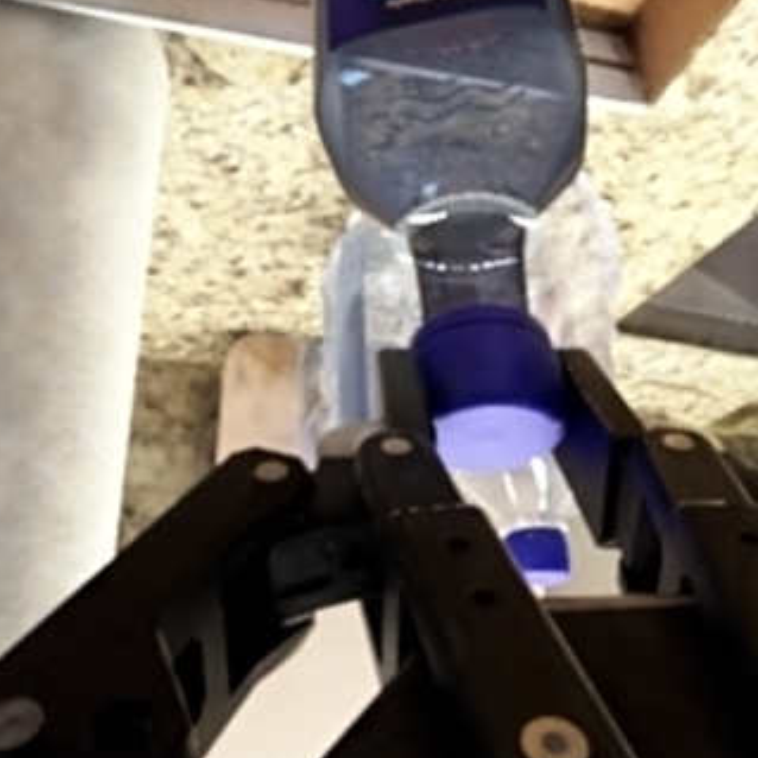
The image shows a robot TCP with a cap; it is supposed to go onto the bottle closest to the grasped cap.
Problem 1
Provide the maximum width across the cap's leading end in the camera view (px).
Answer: 144 px
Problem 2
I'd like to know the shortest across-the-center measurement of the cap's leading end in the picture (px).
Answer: 81 px
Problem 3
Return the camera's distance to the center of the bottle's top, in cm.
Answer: 17.7 cm
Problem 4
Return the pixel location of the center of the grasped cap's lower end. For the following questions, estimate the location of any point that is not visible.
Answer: (477, 345)
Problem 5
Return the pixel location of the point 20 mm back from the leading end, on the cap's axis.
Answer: (488, 432)
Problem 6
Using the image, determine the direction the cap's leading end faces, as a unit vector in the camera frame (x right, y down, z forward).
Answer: [-0.01, -0.78, 0.62]
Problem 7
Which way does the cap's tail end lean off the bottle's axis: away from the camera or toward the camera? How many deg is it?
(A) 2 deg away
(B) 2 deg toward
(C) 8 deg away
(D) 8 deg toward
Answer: D
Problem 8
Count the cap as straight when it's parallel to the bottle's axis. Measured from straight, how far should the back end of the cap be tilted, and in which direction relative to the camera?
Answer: 8°, away from the camera
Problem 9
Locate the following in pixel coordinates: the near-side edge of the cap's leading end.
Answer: (472, 302)
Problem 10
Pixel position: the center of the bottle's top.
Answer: (475, 315)
